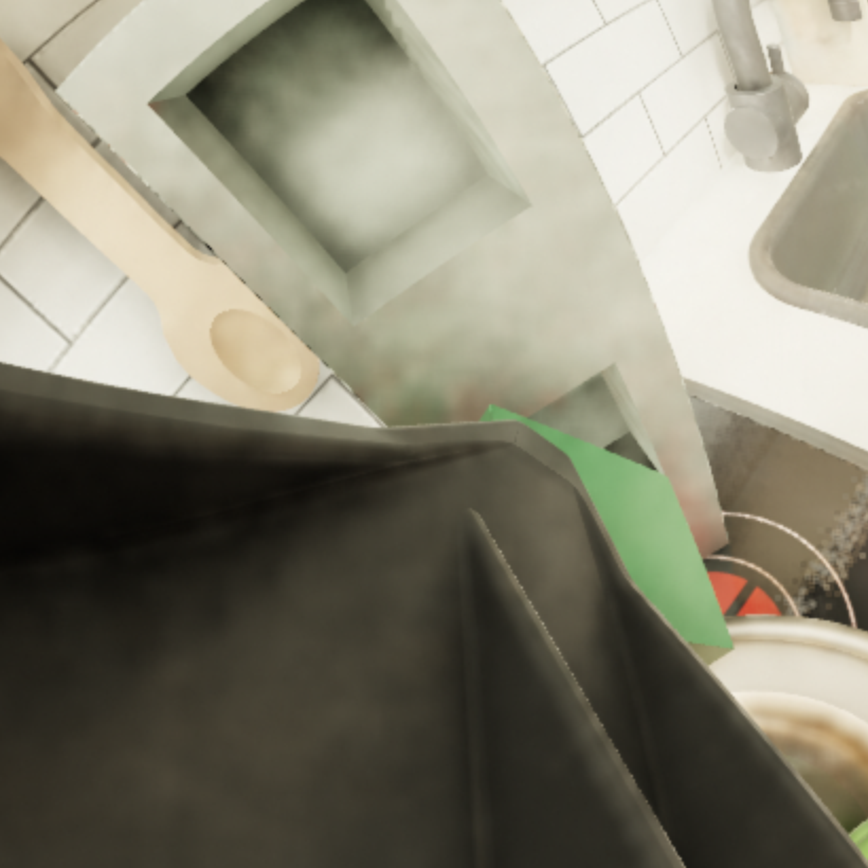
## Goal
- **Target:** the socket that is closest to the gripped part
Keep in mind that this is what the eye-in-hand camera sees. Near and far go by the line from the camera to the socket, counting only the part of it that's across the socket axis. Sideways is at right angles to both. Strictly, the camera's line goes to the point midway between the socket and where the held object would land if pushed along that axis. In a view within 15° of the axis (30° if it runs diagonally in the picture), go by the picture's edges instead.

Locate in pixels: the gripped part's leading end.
(546, 492)
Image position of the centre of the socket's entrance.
(583, 474)
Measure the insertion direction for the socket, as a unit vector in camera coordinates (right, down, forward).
[-0.20, -0.65, 0.73]
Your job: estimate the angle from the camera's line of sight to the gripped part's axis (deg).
48°
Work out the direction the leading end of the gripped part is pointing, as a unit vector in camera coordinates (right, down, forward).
[-0.03, -0.69, 0.73]
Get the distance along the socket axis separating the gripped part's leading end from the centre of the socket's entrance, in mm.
8.3 mm
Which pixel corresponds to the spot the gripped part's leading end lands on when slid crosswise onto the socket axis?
(599, 502)
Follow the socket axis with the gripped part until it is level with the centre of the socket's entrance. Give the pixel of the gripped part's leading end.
(532, 463)
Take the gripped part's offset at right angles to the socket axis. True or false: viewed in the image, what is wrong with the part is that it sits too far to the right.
False
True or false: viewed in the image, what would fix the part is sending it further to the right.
True
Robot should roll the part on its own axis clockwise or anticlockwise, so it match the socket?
clockwise
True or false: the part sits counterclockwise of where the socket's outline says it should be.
True.
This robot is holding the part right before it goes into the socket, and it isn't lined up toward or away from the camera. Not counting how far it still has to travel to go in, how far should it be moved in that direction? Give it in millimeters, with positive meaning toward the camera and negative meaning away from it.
-10.5 mm
